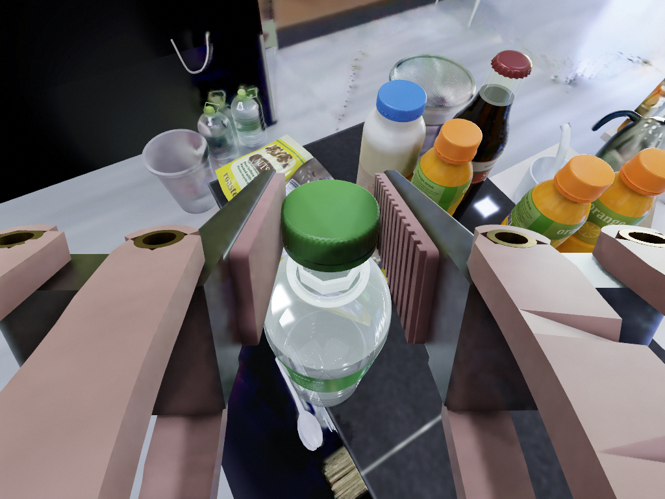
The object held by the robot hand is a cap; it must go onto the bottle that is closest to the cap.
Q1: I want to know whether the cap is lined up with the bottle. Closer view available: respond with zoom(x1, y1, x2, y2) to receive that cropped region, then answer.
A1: zoom(240, 190, 410, 360)
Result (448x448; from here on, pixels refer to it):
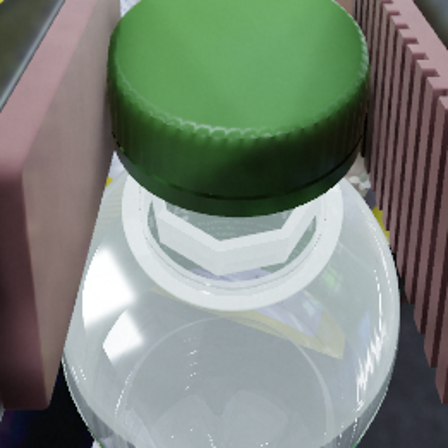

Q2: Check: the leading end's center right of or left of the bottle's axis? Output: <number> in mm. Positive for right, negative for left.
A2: 0.2

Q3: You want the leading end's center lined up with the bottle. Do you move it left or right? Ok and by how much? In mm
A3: 0.2 mm left

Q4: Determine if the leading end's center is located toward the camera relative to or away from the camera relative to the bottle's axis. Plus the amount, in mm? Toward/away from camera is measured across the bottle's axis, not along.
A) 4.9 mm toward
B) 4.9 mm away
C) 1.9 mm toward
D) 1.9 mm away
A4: C

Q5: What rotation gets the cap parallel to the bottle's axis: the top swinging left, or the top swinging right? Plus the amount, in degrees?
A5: 1° right

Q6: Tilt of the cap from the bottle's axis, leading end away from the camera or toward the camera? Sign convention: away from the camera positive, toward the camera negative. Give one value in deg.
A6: -15

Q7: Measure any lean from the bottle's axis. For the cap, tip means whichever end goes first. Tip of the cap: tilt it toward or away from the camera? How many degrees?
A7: Away, 15°
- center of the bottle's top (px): (233, 169)
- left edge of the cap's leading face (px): (111, 119)
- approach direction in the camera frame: [-0.03, 0.49, 0.87]
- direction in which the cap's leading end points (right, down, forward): [-0.02, 0.70, 0.72]

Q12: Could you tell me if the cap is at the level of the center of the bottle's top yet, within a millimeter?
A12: no
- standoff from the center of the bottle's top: 14.9 mm
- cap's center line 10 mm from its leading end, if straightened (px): (238, 72)
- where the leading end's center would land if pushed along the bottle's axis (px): (235, 181)
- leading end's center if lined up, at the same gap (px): (235, 108)
